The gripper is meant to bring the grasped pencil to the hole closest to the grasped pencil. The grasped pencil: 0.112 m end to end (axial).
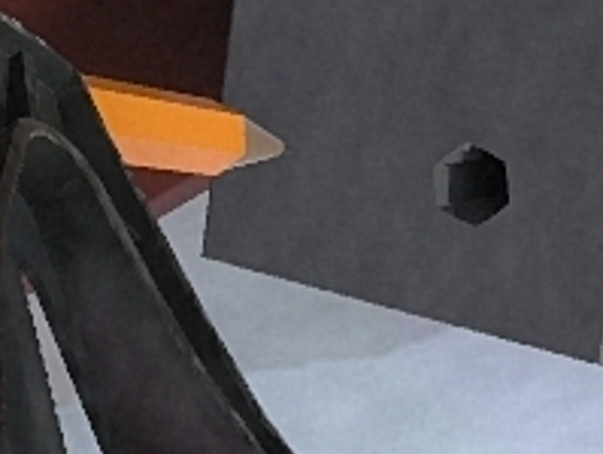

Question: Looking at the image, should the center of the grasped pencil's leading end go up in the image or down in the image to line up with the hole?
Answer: down
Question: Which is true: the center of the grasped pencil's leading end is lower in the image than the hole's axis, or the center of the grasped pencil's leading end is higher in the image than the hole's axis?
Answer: higher
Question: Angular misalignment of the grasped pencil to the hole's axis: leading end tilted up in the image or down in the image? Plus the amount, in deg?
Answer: 8° down
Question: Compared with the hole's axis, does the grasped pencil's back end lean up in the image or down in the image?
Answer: up
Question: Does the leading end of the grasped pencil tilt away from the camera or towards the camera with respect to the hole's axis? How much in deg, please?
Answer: 3° away
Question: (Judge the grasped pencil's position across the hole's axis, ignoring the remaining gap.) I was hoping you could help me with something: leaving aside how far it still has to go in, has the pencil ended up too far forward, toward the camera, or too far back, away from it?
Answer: back
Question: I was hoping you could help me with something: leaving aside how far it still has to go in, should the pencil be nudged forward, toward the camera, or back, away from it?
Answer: forward
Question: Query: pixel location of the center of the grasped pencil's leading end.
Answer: (293, 150)
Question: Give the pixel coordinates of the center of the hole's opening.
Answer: (470, 184)
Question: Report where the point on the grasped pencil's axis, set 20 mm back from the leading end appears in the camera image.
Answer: (199, 135)
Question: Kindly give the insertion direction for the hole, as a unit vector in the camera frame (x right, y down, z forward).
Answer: [0.68, -0.05, 0.73]
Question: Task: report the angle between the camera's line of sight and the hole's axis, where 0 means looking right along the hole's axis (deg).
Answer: 24
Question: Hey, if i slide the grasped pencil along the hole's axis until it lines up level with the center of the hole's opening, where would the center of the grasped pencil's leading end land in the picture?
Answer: (410, 134)
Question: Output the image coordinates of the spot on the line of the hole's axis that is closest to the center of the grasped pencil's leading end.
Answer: (358, 207)
